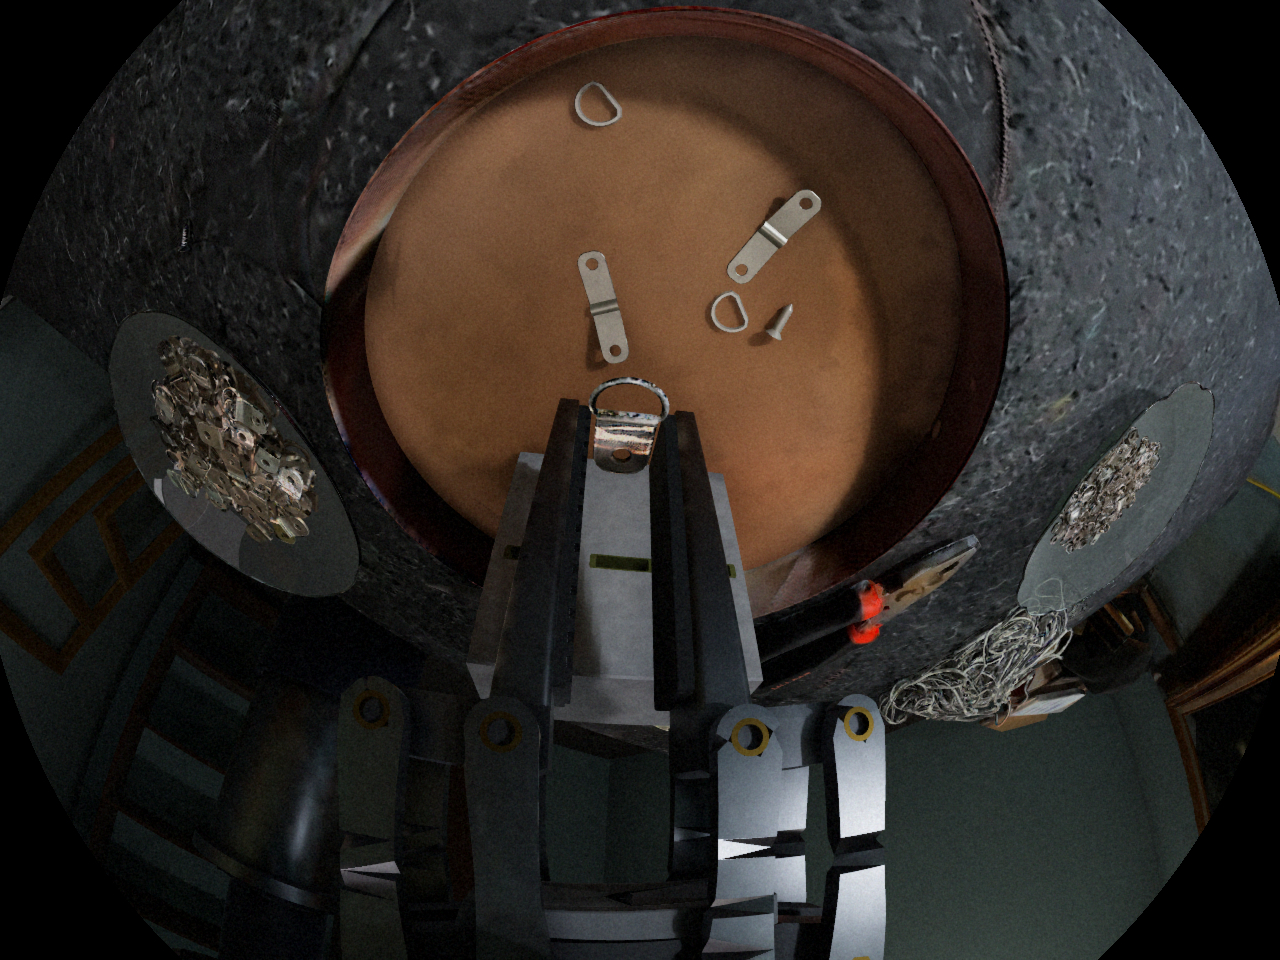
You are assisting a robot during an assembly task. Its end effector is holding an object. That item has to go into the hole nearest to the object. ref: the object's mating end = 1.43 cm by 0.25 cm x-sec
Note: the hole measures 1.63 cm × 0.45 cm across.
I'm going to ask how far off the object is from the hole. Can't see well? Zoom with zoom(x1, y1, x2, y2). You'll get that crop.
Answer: zoom(410, 300, 740, 630)
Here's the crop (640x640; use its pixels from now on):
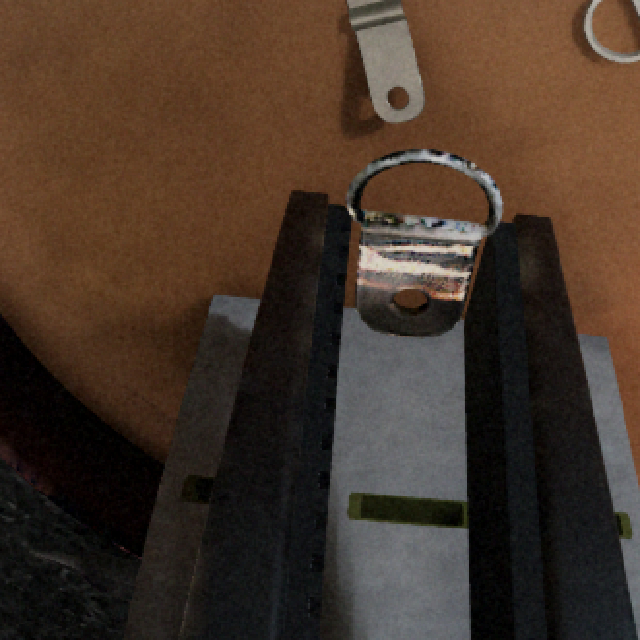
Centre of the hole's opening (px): (411, 510)
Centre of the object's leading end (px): (404, 335)
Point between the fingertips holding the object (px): (411, 279)
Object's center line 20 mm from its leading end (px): (422, 222)
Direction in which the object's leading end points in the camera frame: [-0.14, 0.66, 0.74]
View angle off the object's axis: 42 degrees
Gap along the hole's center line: 32.3 mm
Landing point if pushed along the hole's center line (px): (381, 487)
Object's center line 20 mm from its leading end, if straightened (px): (423, 210)
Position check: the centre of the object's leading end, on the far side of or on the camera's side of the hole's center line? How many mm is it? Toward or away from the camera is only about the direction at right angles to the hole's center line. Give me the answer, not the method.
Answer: 3.6 mm to the far side
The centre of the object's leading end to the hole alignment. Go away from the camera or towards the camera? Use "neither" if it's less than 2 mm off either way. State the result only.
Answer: Towards
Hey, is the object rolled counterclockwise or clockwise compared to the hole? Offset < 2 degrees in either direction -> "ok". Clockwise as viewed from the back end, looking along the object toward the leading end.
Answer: ok
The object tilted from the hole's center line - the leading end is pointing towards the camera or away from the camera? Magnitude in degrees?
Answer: 7 degrees away
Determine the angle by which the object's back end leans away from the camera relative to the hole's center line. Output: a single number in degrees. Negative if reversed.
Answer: -7
